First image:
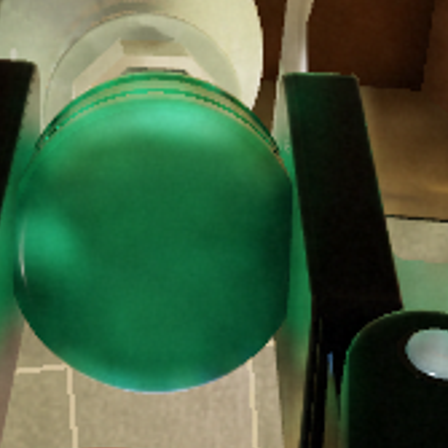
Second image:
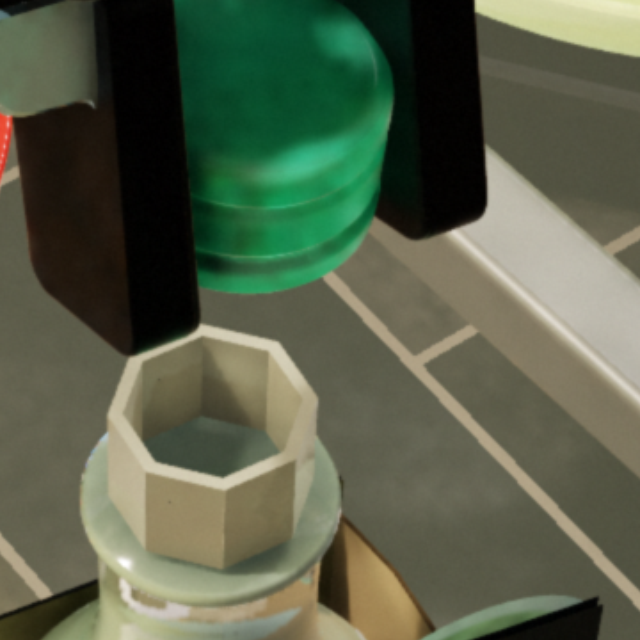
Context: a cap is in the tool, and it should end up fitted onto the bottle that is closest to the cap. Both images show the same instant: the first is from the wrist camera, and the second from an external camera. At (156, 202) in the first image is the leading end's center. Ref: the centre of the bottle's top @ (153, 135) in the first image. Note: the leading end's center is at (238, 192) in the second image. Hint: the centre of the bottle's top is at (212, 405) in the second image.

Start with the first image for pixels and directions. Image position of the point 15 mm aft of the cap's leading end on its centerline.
(155, 246)
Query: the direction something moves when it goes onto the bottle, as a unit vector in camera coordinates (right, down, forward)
[-0.10, -0.09, 0.99]
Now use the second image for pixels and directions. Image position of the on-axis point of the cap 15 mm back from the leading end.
(253, 81)
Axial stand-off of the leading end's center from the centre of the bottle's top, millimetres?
31.5 mm
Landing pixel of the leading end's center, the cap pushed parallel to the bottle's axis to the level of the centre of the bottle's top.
(232, 399)
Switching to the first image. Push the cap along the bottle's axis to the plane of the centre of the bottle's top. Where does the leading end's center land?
(135, 133)
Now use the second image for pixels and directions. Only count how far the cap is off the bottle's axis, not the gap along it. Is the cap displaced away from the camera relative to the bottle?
Yes
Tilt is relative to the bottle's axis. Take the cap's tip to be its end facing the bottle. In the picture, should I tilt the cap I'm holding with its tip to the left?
No
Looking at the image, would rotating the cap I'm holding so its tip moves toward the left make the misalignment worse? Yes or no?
Yes
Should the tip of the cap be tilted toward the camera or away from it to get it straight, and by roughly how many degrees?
Away from the camera, 2°
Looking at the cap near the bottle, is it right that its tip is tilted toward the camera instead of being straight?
Yes
